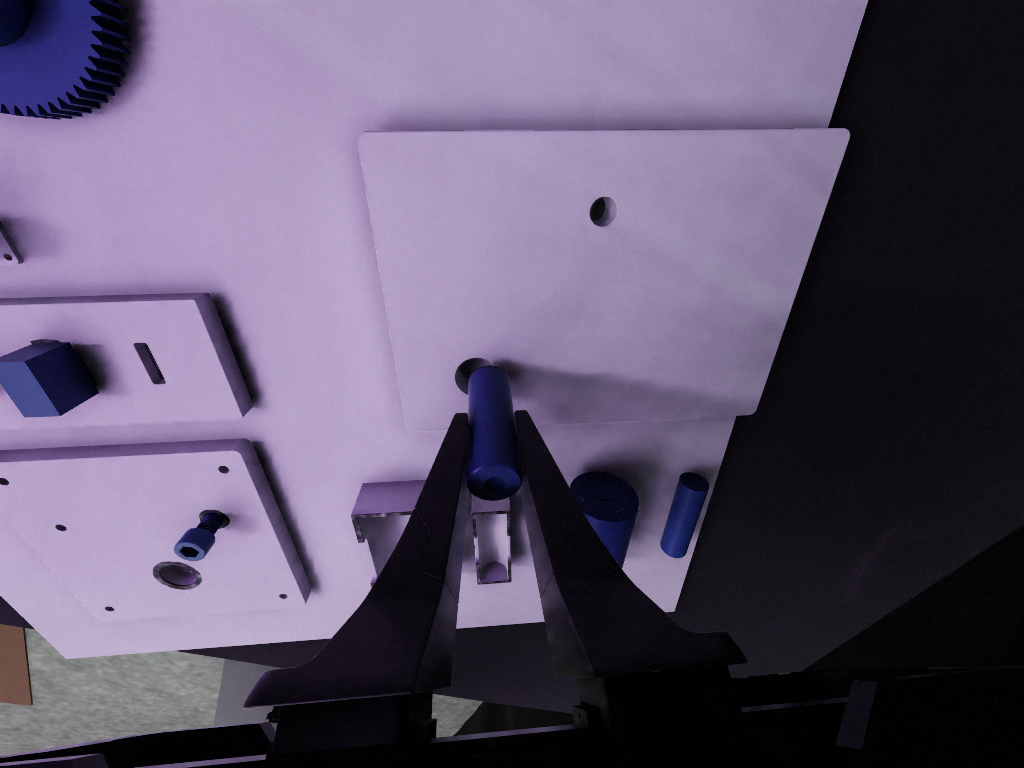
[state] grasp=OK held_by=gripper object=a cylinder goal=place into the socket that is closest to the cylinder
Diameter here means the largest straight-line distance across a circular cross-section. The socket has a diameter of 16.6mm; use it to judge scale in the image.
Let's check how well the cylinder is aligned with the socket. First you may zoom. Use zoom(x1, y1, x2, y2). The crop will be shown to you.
zoom(390, 300, 590, 500)
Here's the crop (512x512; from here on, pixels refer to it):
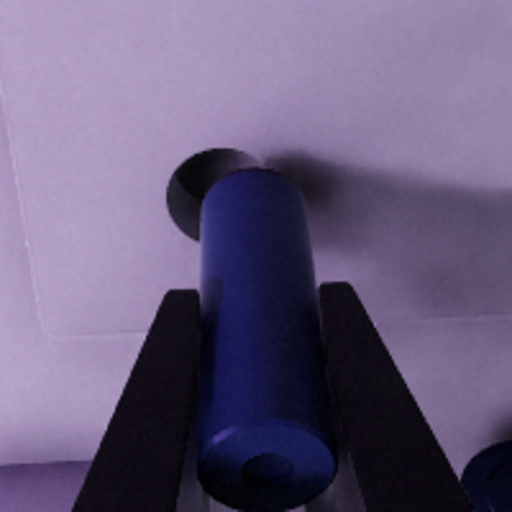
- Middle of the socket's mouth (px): (222, 199)
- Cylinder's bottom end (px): (254, 209)
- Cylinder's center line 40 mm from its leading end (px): (264, 409)
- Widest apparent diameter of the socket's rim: 111 px
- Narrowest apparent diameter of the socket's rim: 97 px
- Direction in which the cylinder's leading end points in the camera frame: [-0.08, -0.59, 0.80]
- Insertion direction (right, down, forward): [-0.07, -0.48, 0.87]
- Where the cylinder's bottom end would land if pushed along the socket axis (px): (253, 195)
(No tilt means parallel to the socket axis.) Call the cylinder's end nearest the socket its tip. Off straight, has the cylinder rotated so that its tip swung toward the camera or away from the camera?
Toward the camera
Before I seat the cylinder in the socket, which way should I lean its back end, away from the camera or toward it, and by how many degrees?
Toward the camera, by 7 degrees.
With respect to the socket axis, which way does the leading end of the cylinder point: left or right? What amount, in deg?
Left, 1°
